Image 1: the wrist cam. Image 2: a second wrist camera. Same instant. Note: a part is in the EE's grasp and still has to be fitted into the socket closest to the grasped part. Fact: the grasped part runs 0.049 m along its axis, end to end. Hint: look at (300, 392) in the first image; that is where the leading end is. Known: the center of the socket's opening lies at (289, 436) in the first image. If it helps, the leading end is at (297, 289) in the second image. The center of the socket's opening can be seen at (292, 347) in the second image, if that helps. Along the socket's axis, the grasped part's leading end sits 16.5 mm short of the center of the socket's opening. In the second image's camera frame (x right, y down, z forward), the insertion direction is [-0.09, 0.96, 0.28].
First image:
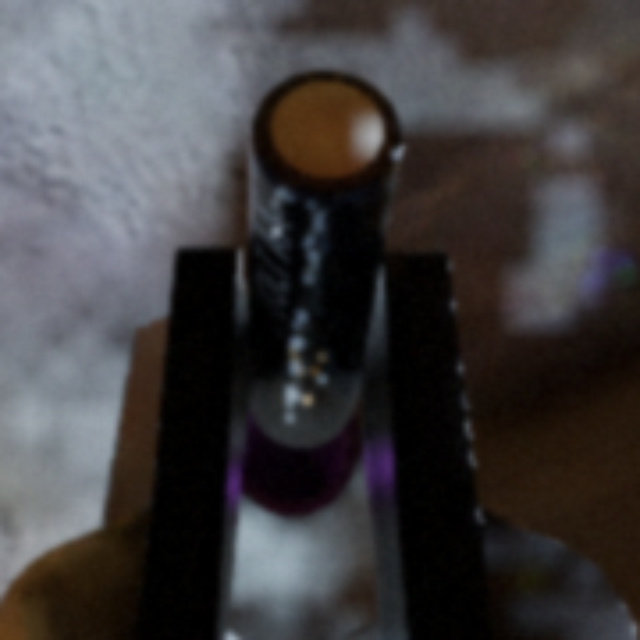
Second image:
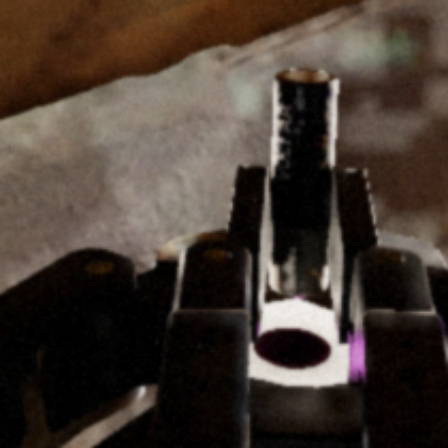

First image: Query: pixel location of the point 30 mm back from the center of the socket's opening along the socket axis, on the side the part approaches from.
(313, 320)
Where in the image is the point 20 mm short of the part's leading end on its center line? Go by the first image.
(315, 308)
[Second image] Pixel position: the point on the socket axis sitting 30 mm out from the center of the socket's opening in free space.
(303, 230)
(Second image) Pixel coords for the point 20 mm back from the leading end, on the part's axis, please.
(304, 207)
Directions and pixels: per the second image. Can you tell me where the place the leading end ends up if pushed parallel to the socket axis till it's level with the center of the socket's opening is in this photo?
(292, 351)
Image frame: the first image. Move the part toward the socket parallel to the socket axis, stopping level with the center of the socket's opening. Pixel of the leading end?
(289, 450)
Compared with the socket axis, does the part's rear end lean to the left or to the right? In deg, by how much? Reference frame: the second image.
left, 0.8°
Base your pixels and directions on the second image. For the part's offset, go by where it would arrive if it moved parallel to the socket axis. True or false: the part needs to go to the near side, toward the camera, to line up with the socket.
False
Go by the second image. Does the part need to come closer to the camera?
No.
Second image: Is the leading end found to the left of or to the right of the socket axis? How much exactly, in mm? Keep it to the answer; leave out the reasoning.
0.0 mm
